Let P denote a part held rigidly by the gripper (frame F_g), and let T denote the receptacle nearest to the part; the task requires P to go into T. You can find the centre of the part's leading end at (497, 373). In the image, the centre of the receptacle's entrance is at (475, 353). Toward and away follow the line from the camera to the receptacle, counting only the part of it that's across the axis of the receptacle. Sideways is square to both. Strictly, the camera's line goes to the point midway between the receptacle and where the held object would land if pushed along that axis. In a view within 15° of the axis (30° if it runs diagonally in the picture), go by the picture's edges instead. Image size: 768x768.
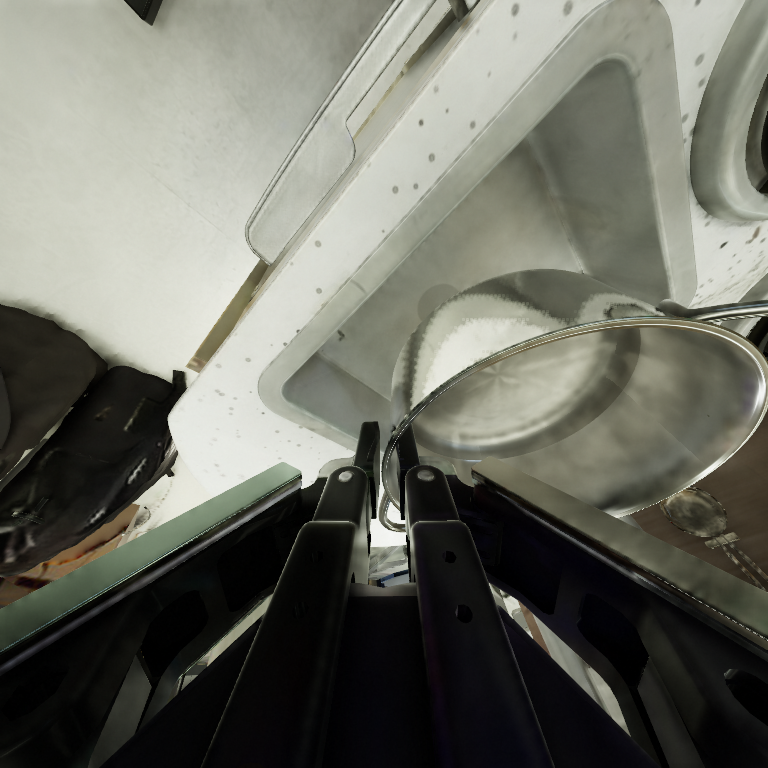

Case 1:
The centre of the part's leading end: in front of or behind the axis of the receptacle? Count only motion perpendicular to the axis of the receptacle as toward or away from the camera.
in front
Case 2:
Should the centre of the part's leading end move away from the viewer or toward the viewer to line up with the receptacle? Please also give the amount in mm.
away, 8.3 mm
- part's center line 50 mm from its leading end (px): (535, 447)
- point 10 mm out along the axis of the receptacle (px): (481, 361)
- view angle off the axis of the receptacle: 42°
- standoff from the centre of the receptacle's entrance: 33.2 mm
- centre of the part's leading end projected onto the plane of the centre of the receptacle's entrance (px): (473, 342)
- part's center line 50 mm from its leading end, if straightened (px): (551, 446)
